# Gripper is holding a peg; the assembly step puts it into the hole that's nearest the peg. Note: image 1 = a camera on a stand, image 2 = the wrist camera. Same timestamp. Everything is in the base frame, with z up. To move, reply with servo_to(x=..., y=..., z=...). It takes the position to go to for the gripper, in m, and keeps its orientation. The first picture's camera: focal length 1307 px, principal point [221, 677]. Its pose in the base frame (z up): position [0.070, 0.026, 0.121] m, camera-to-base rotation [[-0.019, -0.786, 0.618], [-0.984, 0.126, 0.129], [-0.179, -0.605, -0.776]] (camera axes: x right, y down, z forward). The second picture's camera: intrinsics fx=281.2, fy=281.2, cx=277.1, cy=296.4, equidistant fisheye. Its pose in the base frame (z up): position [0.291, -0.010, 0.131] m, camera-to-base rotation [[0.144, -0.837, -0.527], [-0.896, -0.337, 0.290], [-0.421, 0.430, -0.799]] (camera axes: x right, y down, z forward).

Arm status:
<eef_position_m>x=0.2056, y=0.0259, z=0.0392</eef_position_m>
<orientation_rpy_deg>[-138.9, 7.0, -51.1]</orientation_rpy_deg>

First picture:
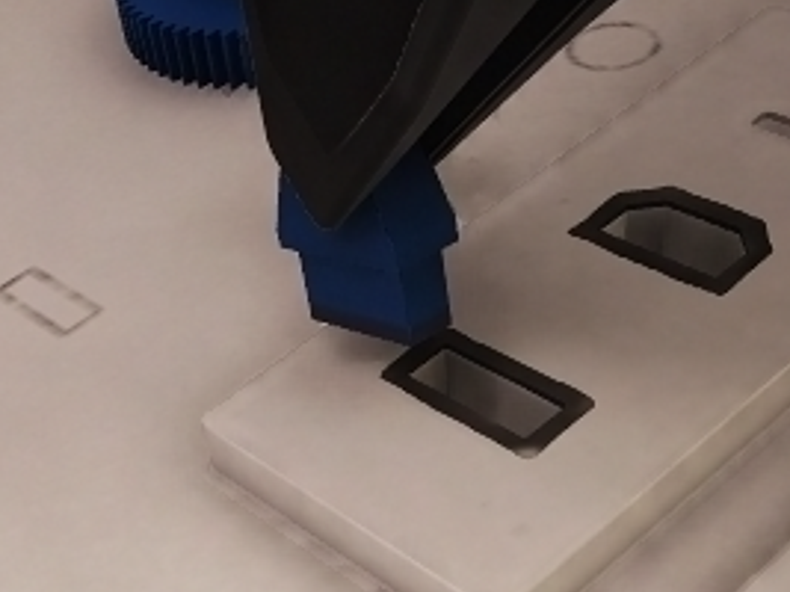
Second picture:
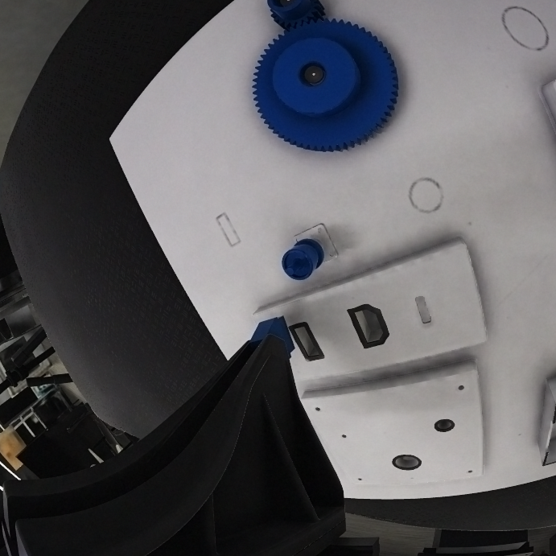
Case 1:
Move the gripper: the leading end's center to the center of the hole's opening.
servo_to(x=0.1995, y=0.0146, z=0.0318)
